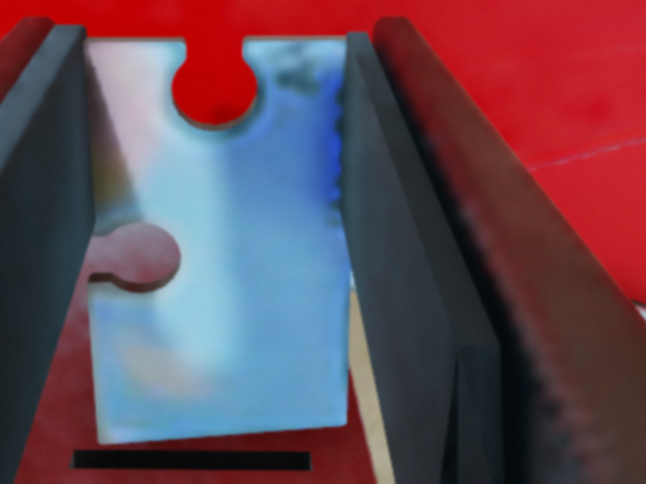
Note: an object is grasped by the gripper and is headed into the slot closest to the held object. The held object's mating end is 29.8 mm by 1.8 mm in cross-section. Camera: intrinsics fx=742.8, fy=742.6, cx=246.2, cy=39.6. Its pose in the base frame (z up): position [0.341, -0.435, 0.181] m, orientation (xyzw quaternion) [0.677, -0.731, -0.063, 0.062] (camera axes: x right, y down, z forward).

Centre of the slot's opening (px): (191, 460)
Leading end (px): (220, 434)
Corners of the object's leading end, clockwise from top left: (100, 432), (338, 423), (341, 435), (98, 444)
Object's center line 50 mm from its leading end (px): (222, 39)
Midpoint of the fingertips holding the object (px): (216, 117)
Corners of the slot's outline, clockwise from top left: (73, 449), (310, 451), (312, 470), (67, 468)
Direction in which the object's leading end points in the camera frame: [-0.01, 0.95, 0.30]
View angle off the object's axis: 45 degrees
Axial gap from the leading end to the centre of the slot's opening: 9 mm
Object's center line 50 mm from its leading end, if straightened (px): (225, 25)
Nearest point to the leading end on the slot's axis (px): (191, 401)
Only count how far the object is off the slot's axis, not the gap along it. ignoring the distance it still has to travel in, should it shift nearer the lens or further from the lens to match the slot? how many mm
further from the lens, 6 mm
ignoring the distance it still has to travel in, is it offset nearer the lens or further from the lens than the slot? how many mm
nearer the lens, 6 mm
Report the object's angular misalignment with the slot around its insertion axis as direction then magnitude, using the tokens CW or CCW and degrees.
CCW 3
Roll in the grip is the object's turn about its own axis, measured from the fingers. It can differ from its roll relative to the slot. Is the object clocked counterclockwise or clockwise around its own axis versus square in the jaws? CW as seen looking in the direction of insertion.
Counterclockwise
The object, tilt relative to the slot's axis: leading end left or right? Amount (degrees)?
Right, 1 degree
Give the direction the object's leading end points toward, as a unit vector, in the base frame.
[-0.99, 0.09, -0.13]
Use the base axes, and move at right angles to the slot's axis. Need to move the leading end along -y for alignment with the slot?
No
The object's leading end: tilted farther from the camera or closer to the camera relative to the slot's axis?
Farther
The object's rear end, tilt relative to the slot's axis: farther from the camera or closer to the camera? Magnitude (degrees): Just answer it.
Closer, 7 degrees
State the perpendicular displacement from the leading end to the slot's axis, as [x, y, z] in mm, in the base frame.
[0.4, 3.9, -6.1]
